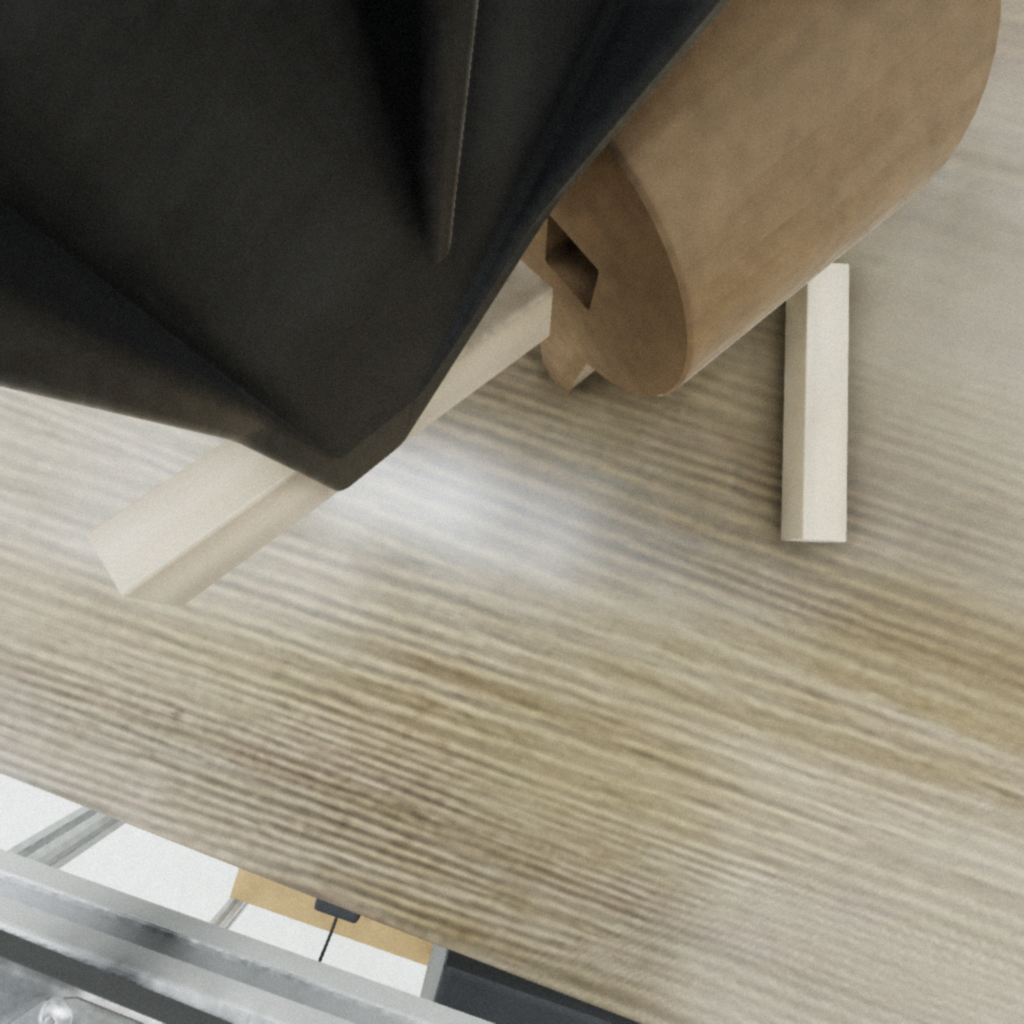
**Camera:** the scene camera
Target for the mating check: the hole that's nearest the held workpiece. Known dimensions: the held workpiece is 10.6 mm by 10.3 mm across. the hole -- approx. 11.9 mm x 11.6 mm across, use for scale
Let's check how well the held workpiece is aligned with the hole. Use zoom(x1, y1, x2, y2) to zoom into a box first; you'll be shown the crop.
zoom(460, 150, 700, 390)
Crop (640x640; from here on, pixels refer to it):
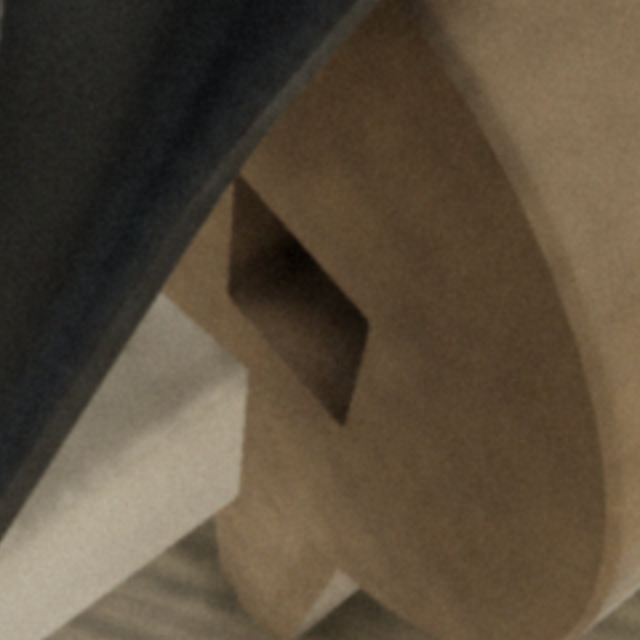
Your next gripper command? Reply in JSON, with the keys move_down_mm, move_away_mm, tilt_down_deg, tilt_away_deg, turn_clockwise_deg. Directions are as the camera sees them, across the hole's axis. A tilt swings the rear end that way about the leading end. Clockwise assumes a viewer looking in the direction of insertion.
{"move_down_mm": 0.4, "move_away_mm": -0.5, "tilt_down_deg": 3, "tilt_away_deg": 10, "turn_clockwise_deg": 11}
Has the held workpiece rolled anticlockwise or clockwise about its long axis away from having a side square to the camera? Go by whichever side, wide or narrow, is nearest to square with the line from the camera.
Anticlockwise
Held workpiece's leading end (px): (187, 384)
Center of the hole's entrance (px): (293, 308)
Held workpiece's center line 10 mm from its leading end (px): (56, 477)
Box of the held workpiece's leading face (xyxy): [128, 259, 251, 498]
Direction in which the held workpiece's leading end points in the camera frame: [0.76, -0.62, 0.20]
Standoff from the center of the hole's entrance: 8 mm
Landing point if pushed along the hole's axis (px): (286, 305)
